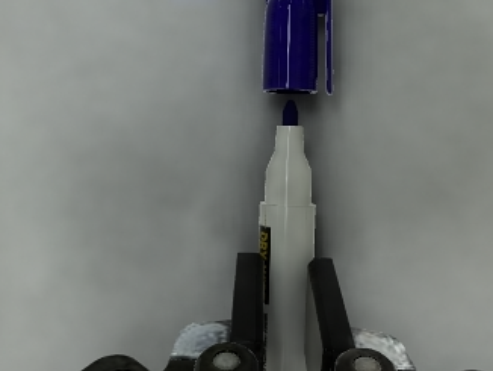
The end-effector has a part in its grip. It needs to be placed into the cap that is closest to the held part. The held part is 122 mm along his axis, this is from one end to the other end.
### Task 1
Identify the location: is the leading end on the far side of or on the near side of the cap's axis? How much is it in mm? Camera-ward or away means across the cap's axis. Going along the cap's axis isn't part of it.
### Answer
Unclear from this view: probably between 6 mm to the near side and 13 mm to the far side. I'd look again from closer, or from another side.
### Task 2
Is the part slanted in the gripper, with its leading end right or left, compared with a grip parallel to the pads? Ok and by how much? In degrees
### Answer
Left, 1°
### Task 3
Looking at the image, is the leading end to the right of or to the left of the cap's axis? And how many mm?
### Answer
0 mm
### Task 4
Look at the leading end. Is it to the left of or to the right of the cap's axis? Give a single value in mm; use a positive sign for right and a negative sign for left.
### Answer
0
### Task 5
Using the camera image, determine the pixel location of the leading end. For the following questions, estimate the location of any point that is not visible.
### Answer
(290, 99)
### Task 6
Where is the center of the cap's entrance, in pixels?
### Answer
(289, 91)
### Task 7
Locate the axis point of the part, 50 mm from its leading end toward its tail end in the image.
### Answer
(285, 285)
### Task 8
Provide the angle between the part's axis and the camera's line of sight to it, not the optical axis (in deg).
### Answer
84°
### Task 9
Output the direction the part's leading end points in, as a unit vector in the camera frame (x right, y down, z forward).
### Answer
[0.04, -0.99, 0.12]
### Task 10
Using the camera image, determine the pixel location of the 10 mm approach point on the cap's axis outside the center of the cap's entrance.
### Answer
(288, 127)
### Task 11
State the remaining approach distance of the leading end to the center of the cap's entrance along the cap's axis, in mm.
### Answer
2 mm
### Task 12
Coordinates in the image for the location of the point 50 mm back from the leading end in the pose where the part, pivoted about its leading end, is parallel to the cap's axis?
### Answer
(285, 285)
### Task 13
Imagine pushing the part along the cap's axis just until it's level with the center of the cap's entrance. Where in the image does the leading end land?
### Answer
(291, 91)
